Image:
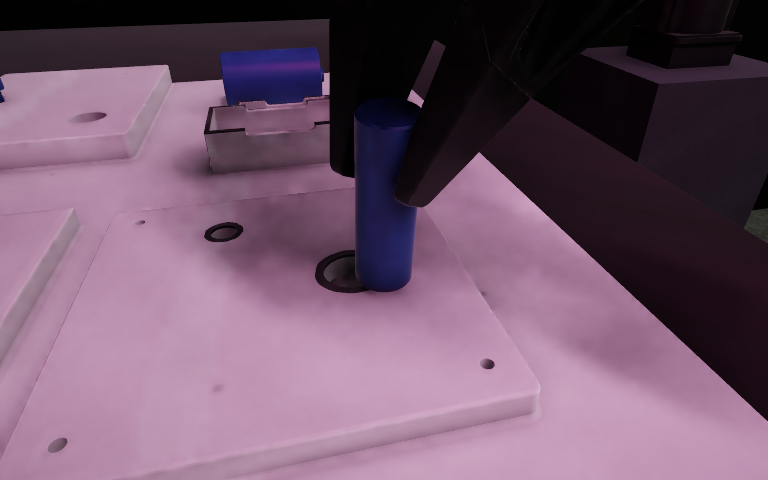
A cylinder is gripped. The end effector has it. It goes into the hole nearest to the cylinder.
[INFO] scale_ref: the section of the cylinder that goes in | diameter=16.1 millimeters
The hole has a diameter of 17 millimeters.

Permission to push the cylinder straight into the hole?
No. Swing the cylinder's back end 8.1° to the far side, pivoting on its bottom. Move the cylinder 9 mm left and 5 mm to the far side. Then guide it straight in.
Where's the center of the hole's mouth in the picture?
(352, 270)
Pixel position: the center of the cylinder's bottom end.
(383, 273)
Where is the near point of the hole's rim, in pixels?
(352, 287)
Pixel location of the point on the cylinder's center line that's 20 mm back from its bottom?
(385, 217)
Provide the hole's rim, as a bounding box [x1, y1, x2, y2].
[323, 254, 381, 287]
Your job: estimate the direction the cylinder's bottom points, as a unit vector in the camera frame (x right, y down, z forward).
[-0.03, 0.77, 0.64]
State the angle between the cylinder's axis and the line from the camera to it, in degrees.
46.4
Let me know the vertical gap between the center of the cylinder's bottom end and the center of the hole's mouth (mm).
2
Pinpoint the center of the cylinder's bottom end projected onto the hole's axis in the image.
(352, 265)
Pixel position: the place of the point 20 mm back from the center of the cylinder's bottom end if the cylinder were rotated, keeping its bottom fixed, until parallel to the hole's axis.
(382, 212)
